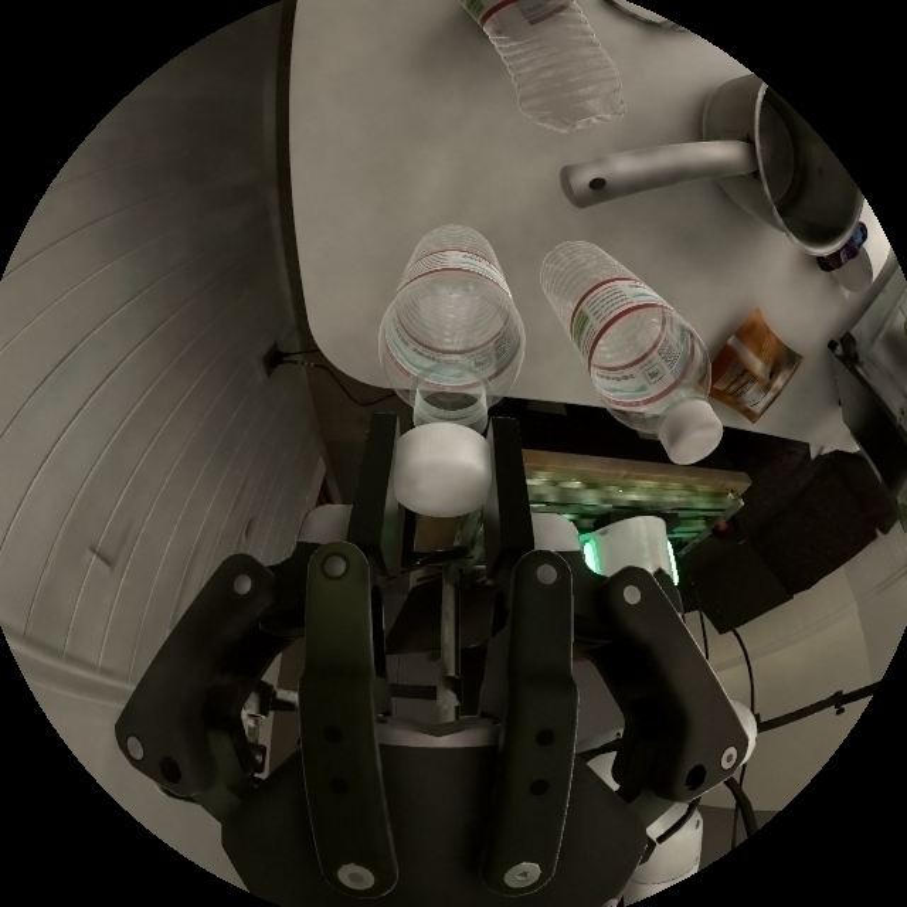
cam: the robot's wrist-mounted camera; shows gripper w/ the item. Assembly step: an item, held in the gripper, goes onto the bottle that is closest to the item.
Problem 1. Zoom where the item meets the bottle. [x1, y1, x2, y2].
[340, 310, 580, 550]
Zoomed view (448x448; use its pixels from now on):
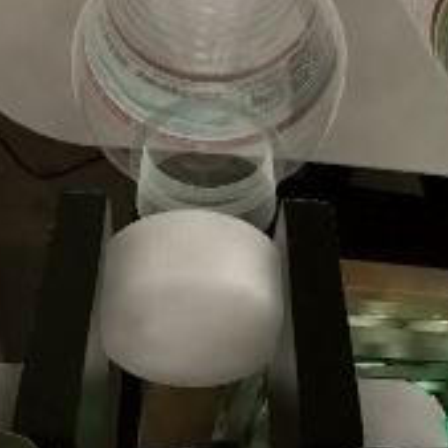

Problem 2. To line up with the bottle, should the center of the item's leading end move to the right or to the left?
right

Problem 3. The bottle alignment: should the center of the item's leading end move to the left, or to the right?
right

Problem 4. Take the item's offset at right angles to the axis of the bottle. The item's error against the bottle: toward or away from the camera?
Toward

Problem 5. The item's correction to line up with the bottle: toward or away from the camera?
Away
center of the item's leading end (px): (191, 278)
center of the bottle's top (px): (207, 164)
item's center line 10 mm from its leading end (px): (190, 332)
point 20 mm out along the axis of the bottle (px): (204, 243)
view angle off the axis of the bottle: 39 degrees
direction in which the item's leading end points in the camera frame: [0.00, -0.75, 0.67]
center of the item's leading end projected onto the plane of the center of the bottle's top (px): (197, 156)
